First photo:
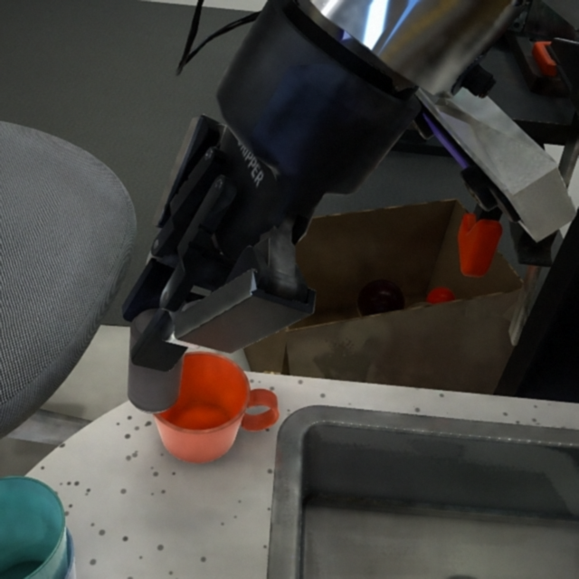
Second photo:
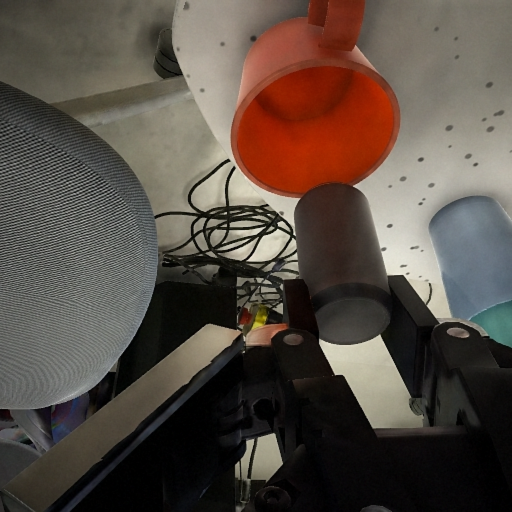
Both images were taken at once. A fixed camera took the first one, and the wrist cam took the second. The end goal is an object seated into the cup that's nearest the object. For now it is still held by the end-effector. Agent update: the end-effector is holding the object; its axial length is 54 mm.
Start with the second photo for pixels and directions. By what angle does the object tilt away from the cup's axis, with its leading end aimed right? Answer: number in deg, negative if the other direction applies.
2
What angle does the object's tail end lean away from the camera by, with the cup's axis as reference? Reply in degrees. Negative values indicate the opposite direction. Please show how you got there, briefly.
Leading end at (330, 207)
50 mm back along its center line: (348, 312)
If it were straight, that would be at (357, 321)
The difference has a component of 9.8 px toward the camera
At about 1.69 px/mm, that's 9.8 / 1.69 = 5.8 mm
Its tail end leans asin(5.8 / 50) = 7° that way, so its leading end points away from the camera
Final answer: -7
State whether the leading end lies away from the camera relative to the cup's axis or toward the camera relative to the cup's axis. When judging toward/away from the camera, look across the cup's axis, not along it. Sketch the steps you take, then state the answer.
The second photo: leading end at (330, 207), cup at (315, 138)
The first photo: leading end at (153, 397), cup at (199, 389)
Let g be the gap along the axis, d the offset away from the second photo's camera, and s the offset to the right in the second photo
s ≈ -0.4 mm
In the second photo it looks 25.8 mm out along the axis: 0.64 g + 0.77 d = 25.8
In the first photo it looks -3.6 mm out along the axis: 0.61 g - 0.33 d - 0.72 s = -3.6
Solving: g = 8.1 mm, d = 26.8 mm
Final answer: Away
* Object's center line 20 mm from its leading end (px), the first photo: (155, 371)
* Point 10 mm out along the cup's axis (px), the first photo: (199, 378)
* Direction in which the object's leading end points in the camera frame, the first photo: [-0.18, 0.77, 0.61]
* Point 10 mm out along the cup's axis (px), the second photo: (320, 157)
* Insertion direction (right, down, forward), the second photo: [-0.08, -0.77, 0.63]
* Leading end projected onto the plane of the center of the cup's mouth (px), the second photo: (327, 192)
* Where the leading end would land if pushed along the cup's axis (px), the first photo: (153, 405)
